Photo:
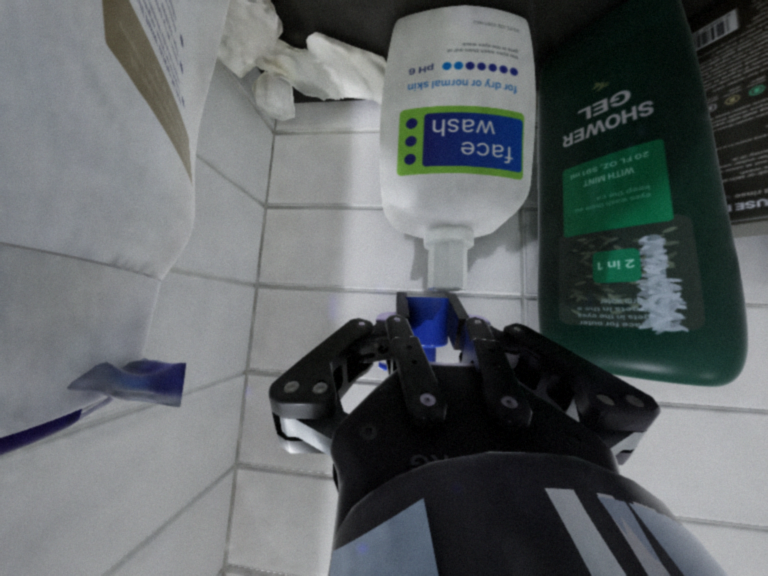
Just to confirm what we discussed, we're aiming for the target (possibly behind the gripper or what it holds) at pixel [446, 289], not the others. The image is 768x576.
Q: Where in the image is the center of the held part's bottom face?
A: [426, 297]
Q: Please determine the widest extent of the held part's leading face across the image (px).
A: 45
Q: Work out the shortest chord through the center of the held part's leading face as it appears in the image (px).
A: 1
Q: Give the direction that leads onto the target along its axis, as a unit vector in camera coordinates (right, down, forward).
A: [0.05, -0.99, 0.12]
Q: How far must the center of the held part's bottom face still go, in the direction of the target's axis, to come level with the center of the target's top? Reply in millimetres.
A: 5.4 mm
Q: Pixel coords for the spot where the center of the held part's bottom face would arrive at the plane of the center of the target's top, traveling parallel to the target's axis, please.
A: [426, 289]
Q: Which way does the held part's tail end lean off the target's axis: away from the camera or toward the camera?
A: away
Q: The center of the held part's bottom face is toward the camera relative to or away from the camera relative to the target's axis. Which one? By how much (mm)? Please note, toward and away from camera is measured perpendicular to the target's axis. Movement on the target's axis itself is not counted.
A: Unclear from this view: probably between 14.0 mm toward and 7.0 mm away. A closer look or another angle would help.
